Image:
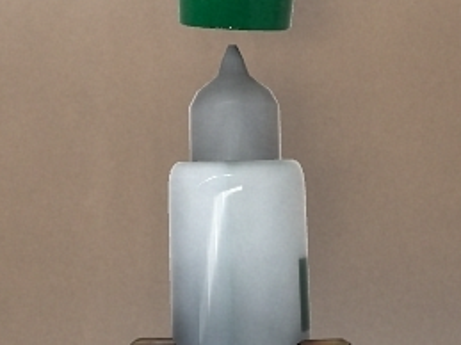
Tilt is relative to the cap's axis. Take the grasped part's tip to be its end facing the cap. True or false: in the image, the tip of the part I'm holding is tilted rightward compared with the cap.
False
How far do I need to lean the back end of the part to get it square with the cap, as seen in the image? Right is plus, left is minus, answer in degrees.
-5°
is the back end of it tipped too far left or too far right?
right
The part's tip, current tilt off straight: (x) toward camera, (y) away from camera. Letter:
y
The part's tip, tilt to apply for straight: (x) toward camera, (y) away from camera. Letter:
x
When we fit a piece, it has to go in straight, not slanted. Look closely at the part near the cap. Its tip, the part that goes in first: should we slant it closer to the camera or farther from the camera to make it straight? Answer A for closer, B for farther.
A
